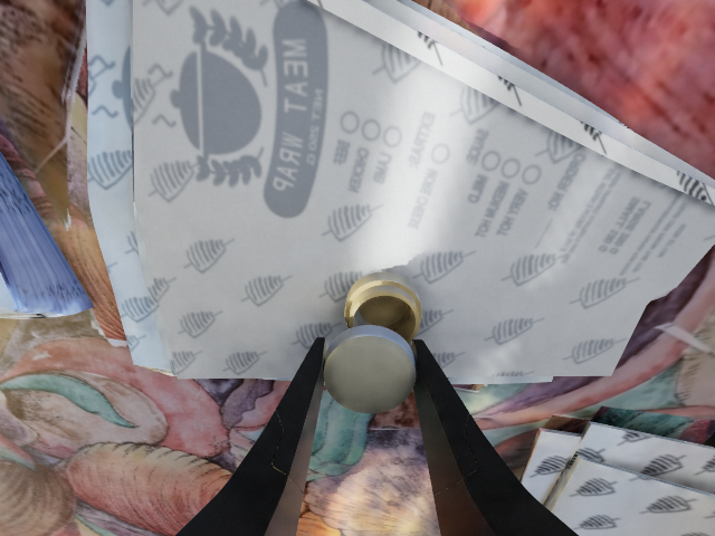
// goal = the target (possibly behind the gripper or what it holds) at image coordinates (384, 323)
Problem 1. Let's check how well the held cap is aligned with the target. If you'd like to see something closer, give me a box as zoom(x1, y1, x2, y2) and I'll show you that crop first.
zoom(250, 250, 450, 450)
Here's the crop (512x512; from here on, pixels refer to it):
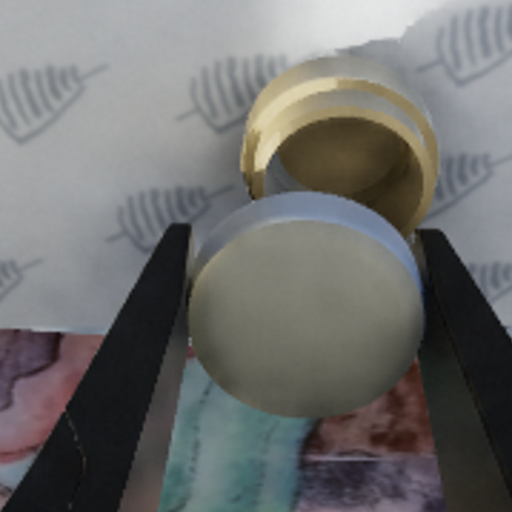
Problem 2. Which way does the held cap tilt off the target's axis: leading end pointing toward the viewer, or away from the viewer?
Away
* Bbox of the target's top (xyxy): [251, 106, 434, 260]
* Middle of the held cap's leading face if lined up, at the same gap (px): (348, 237)
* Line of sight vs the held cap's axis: 37.2°
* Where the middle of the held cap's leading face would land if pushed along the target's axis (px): (303, 238)
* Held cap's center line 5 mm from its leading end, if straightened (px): (304, 313)
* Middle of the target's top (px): (343, 187)
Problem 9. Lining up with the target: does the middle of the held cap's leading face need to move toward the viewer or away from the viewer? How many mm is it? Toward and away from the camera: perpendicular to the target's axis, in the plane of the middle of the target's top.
Toward, 11.1 mm
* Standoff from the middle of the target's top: 14.4 mm
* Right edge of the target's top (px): (435, 183)
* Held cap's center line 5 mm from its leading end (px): (305, 311)
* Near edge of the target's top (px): (339, 105)
